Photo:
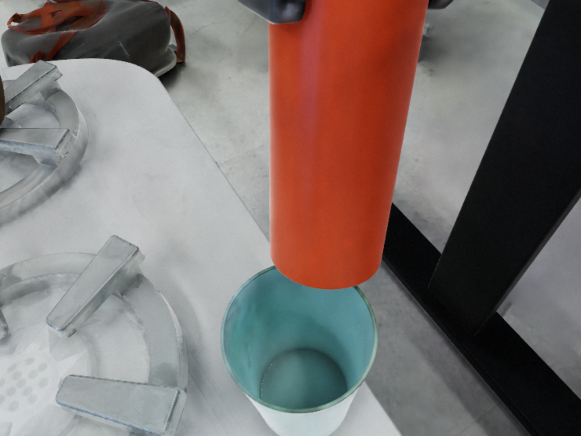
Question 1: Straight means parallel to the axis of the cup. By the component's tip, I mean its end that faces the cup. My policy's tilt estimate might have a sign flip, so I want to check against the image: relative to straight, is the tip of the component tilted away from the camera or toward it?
The tip is tilted toward the camera.
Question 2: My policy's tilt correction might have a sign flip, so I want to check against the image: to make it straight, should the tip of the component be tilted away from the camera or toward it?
The tip should be tilted away from the camera.
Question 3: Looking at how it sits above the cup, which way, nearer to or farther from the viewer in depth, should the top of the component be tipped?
Toward the viewer
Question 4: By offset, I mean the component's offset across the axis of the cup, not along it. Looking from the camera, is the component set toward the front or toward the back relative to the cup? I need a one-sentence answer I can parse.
It is set toward the back.
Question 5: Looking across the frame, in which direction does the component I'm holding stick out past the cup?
To the right.
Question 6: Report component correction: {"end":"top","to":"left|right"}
{"end":"top","to":"left"}
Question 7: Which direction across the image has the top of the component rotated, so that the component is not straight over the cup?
Right
